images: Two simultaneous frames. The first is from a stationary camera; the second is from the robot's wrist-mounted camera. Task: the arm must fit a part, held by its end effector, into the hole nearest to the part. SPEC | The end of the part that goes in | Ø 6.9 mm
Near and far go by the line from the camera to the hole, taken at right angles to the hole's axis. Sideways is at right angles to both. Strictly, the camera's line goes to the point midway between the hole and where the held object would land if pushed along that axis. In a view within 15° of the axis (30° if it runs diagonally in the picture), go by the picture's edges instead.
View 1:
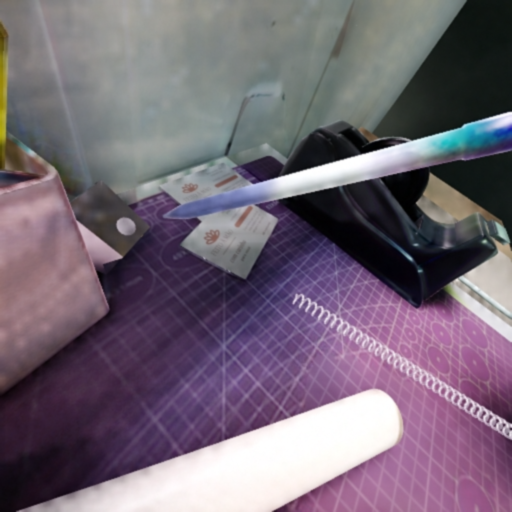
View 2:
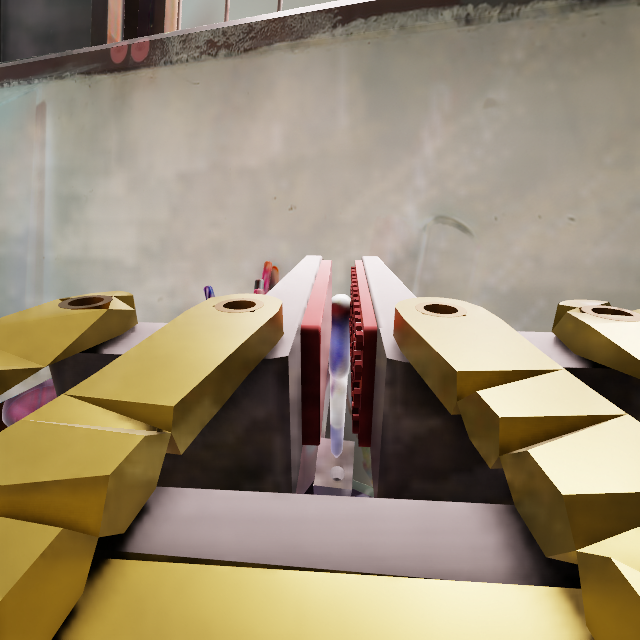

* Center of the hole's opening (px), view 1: [126, 226]
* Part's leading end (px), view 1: [164, 216]
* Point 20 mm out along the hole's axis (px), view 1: [144, 217]
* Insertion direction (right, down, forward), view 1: [-0.81, 0.15, 0.57]
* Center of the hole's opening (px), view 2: [337, 473]
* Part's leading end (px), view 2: [336, 456]
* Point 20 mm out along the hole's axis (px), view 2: [338, 461]
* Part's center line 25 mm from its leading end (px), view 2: [336, 443]
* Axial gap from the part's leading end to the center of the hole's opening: 34.9 mm
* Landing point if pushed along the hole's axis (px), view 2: [334, 477]
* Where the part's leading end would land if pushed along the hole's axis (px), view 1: [129, 231]
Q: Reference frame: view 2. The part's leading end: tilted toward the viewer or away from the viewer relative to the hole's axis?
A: Away
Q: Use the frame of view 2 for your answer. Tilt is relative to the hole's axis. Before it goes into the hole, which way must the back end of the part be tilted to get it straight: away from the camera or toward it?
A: The back end must be tilted 6° away from the camera.
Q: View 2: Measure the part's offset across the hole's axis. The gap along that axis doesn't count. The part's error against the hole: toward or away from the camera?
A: Toward
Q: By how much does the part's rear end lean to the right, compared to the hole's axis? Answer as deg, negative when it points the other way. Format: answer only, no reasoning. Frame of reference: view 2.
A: -1
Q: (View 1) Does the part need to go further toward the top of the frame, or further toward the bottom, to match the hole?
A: Further toward the top
